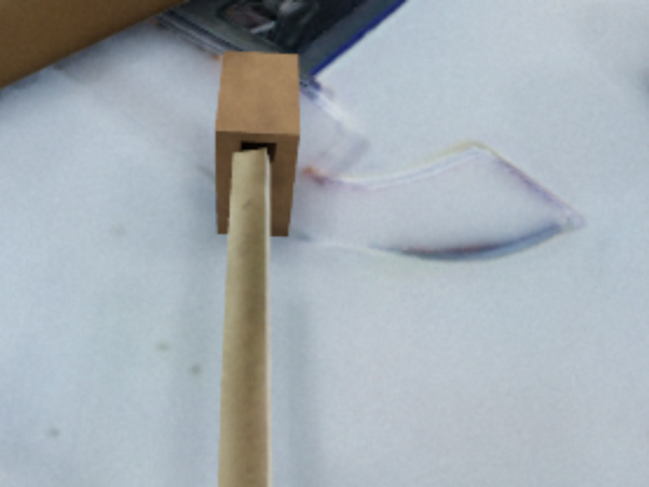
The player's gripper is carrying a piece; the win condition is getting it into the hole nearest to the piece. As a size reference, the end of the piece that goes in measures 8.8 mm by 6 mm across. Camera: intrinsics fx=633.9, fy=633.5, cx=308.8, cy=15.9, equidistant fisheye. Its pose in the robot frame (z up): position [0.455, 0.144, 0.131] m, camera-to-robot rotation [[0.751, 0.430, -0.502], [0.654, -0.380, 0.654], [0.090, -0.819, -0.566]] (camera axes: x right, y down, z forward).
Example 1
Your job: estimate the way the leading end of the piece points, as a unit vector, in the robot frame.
[-0.69, 0.72, -0.06]
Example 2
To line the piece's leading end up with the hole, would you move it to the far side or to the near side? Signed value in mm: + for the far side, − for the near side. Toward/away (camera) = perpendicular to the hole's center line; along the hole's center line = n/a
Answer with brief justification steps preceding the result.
Leading end at (251, 158), hole at (258, 151)
Gap along the axis ≈ 11.6 mm
Pushed straight in, it lands at (253, 126)
Its miss has a component of 24.0 px to the near side
Scale that way ≈ 2.5 px/mm
Offset = 24.0 / 2.5 = 9.6 mm
Final answer: 9.6
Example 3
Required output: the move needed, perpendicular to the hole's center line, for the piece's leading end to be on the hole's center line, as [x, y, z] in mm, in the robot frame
[1.2, 1.1, -9.6]
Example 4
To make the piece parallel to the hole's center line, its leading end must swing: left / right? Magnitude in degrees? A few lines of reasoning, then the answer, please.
Leading end at (251, 158)
50 mm back along its center line: (248, 326)
If it were straight, that would be at (245, 333)
The difference has a component of 2.7 px right
At about 4.9 px/mm, that's 2.7 / 4.9 = 0.6 mm
Its back end leans asin(0.6 / 50) = 1° that way, so its leading end points left
Final answer: 1 degree right
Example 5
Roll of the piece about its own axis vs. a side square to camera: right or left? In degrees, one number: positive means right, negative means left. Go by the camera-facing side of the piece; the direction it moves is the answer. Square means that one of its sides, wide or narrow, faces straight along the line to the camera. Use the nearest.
-14
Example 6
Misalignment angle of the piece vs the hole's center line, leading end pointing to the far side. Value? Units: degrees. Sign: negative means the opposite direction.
3
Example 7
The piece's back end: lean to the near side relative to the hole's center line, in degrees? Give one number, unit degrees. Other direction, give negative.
3
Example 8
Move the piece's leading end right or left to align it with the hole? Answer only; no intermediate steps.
Right
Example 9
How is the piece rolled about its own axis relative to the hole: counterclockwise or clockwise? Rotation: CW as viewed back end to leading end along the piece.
Counterclockwise
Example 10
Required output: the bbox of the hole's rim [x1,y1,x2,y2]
[239, 141, 276, 160]
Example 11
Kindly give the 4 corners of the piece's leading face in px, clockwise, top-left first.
(232, 152), (265, 147), (270, 164), (238, 168)
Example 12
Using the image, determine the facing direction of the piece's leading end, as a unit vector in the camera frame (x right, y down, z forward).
[-0.05, -0.52, 0.85]
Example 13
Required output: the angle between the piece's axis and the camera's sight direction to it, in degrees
44
